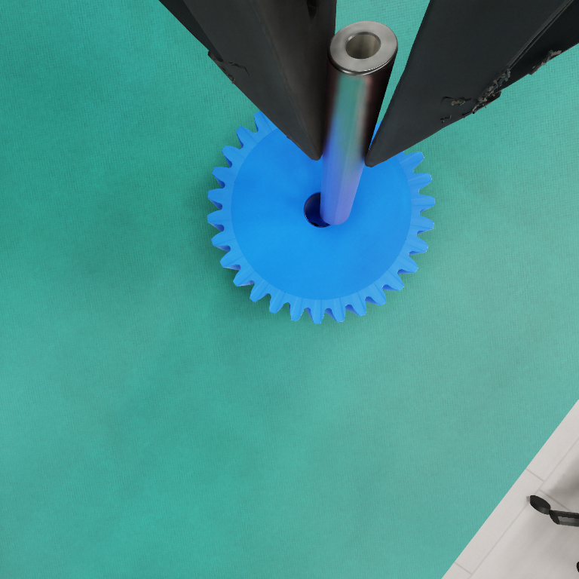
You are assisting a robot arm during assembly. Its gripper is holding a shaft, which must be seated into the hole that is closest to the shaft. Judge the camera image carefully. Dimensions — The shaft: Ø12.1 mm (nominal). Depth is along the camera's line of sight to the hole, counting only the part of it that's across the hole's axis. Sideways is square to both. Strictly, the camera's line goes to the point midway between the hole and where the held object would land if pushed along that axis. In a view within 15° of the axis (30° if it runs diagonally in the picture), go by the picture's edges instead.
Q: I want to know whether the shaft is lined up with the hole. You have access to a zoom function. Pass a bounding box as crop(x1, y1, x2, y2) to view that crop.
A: crop(280, 90, 440, 250)
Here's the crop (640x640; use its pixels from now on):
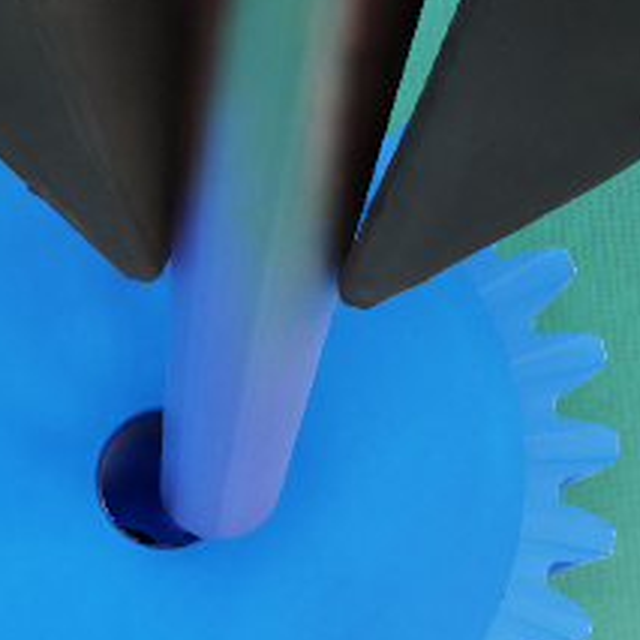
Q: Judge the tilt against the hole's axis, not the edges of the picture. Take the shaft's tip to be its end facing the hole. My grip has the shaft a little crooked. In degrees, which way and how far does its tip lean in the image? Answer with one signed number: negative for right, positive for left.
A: -12°
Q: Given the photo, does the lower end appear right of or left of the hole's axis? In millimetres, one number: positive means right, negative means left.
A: 5.3
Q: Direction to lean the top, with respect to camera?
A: Toward the camera.
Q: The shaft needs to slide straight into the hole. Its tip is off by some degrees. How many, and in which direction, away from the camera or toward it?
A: 9 degrees, toward the camera.
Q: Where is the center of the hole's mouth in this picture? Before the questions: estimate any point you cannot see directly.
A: (165, 478)
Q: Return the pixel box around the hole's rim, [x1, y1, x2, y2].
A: [100, 412, 231, 544]
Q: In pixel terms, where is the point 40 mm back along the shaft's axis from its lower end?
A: (281, 115)
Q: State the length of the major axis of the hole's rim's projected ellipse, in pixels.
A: 133 px
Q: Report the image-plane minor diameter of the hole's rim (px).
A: 129 px
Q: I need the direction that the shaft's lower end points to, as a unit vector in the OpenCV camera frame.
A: [0.11, 0.20, 0.97]
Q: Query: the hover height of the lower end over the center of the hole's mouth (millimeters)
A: 3.0 mm
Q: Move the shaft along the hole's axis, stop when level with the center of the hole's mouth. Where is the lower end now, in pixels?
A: (213, 496)
